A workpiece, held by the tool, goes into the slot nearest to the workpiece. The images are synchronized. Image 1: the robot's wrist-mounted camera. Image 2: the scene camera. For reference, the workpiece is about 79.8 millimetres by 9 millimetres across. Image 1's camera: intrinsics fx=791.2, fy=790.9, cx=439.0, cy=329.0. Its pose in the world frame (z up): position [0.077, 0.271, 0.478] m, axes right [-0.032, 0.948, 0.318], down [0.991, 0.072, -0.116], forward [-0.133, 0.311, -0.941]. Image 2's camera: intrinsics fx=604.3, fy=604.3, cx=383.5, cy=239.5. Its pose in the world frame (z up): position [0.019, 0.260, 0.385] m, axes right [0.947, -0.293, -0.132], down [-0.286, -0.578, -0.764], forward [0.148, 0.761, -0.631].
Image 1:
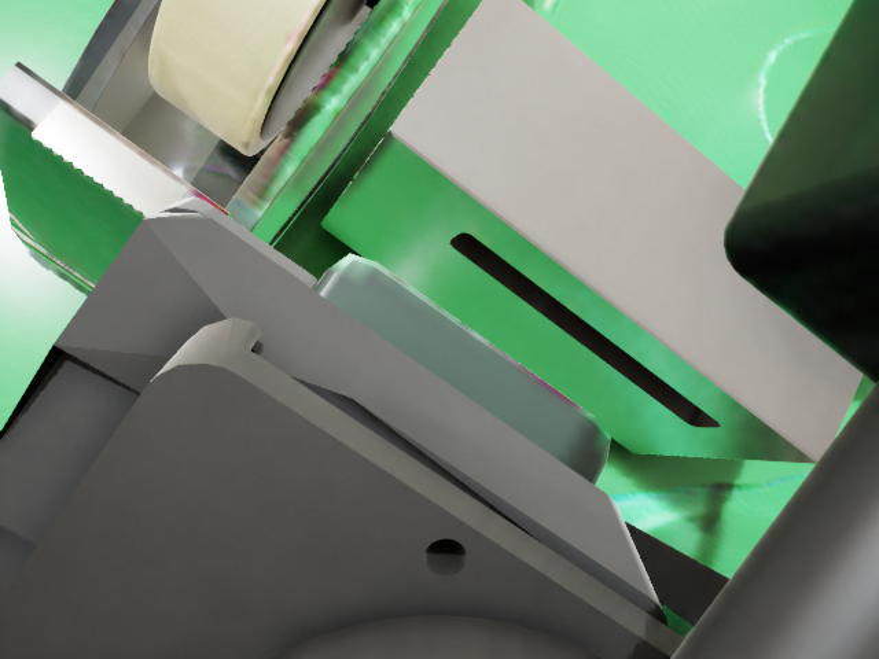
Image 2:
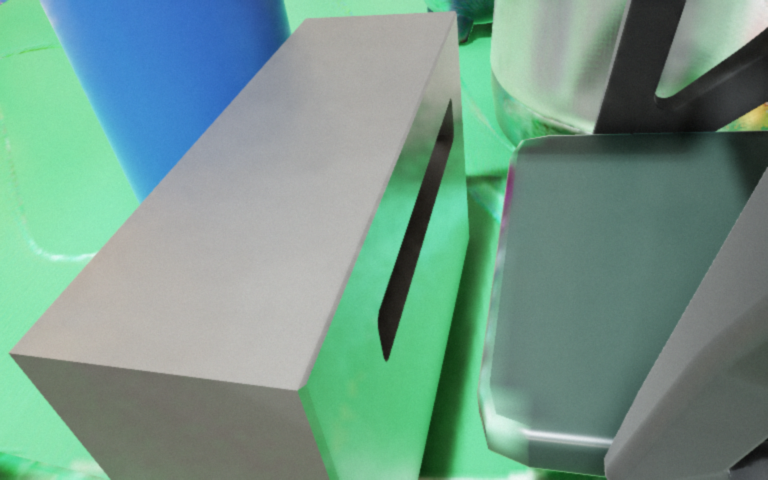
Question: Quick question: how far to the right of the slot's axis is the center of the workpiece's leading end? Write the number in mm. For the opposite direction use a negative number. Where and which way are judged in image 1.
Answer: -20
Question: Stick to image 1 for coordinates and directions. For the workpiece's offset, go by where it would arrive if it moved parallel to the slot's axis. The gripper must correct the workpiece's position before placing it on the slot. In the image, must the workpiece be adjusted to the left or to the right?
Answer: To the right
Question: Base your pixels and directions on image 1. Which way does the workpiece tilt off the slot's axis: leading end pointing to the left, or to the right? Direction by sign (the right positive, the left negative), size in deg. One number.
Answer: -1.1
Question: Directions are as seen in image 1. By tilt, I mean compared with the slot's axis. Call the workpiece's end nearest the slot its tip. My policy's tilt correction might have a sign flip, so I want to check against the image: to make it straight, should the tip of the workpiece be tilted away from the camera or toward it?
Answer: The tip should be tilted toward the camera.
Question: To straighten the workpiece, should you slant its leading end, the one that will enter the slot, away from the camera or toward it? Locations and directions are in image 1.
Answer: toward
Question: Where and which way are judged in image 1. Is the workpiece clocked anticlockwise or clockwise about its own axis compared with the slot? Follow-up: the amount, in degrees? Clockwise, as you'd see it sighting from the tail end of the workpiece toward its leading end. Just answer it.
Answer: anticlockwise, 0.5°
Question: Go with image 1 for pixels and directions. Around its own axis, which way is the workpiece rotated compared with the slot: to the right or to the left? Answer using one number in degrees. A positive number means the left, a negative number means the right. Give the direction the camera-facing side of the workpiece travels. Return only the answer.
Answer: 0.5
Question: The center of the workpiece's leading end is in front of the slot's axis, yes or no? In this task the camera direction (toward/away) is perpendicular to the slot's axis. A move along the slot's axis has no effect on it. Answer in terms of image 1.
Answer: yes
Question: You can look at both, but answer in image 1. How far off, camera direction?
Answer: 12 mm too close to the camera.
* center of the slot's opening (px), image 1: (587, 336)
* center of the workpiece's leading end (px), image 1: (485, 343)
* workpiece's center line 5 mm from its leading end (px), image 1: (474, 361)
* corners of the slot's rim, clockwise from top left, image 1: (446, 242), (464, 230), (725, 427), (692, 427)
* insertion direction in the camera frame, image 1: [0.52, -0.81, 0.27]
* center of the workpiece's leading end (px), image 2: (497, 261)
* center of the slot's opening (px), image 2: (424, 205)
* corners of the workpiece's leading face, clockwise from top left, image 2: (510, 141), (511, 172), (476, 444), (472, 411)
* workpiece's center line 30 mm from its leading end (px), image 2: (668, 267)
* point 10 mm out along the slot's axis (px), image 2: (468, 207)
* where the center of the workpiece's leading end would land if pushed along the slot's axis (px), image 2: (401, 255)
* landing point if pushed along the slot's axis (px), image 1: (524, 279)
